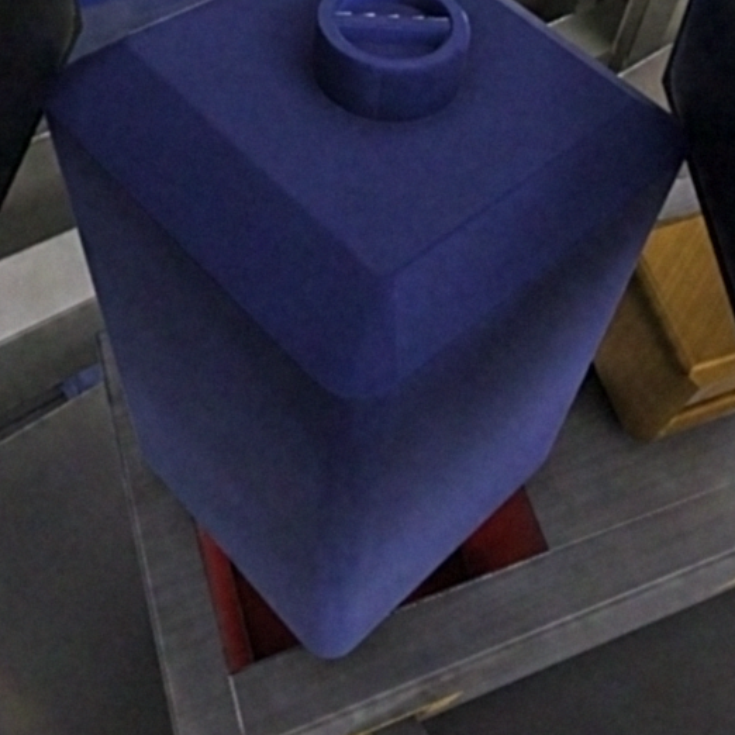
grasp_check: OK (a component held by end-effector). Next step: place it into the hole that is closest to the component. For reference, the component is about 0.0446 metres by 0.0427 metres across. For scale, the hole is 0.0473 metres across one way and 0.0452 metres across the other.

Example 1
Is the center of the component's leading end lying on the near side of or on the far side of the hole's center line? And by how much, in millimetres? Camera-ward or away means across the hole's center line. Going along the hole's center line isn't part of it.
0.1 mm to the near side
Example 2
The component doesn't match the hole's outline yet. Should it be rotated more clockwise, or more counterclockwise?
It should be rotated more clockwise.
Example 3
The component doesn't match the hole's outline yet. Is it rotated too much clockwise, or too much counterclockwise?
It's rotated too much counterclockwise.
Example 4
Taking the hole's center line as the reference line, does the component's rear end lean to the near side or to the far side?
far side
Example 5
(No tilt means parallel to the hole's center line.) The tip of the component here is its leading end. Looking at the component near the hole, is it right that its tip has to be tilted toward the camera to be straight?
No
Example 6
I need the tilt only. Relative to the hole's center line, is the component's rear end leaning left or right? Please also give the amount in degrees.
1 deg right
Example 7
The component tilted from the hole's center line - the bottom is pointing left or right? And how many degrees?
1 deg left
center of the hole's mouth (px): [350, 460]
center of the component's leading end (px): [349, 446]
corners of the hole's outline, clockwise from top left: [160, 372], [446, 292], [548, 551], [229, 673]
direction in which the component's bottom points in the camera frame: [-0.16, 0.62, 0.76]
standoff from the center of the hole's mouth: 7.2 mm
